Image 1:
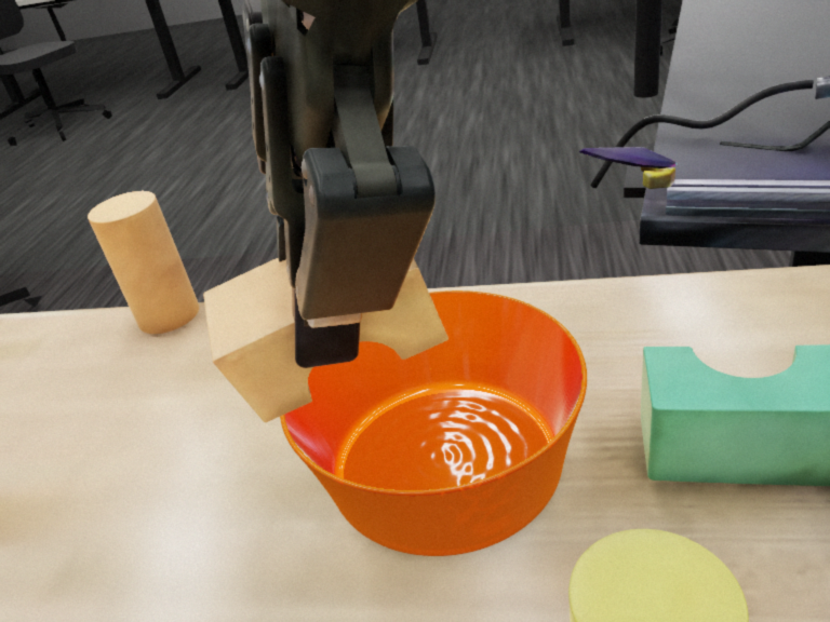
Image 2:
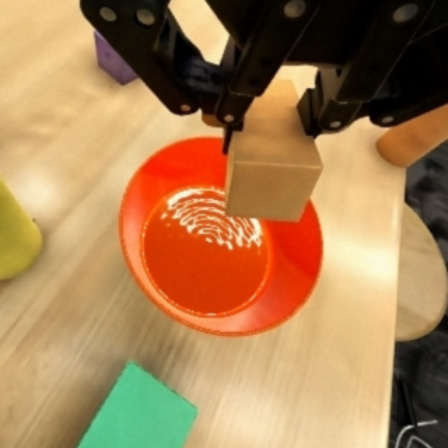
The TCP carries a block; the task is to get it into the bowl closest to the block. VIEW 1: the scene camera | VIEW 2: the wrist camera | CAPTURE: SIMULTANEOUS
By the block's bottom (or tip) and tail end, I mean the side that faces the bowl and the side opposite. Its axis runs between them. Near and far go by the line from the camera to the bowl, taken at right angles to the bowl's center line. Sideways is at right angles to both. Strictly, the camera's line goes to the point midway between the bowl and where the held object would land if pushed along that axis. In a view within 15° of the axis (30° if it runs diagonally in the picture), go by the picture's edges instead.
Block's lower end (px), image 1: [346, 348]
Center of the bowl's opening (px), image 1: [430, 374]
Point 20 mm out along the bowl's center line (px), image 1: [422, 334]
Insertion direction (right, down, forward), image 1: [0.15, 0.82, 0.56]
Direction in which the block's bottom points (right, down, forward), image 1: [0.29, 0.66, 0.70]
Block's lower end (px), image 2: [255, 168]
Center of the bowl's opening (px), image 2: [225, 217]
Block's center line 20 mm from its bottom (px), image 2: [261, 142]
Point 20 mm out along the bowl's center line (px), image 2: [235, 202]
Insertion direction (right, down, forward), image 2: [-0.18, 0.54, 0.82]
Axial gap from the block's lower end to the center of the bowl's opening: 1.35 cm
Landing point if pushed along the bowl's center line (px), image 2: [247, 179]
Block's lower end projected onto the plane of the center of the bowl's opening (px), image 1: [352, 374]
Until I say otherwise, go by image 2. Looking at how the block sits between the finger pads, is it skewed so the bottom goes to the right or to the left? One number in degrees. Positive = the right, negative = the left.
0
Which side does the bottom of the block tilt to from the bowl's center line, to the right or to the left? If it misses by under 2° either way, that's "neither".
Right
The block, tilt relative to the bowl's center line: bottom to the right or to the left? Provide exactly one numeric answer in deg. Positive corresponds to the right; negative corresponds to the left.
13
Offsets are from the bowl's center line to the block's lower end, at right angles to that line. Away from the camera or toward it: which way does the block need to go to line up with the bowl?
toward
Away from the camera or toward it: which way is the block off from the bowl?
away
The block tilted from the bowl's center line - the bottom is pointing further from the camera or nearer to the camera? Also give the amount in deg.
Nearer, 6°
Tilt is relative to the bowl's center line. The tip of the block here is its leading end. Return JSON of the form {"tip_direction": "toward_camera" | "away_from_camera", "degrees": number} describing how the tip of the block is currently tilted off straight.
{"tip_direction": "toward_camera", "degrees": 6}
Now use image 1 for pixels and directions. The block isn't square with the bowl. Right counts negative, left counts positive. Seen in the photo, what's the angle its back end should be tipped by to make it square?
-10°
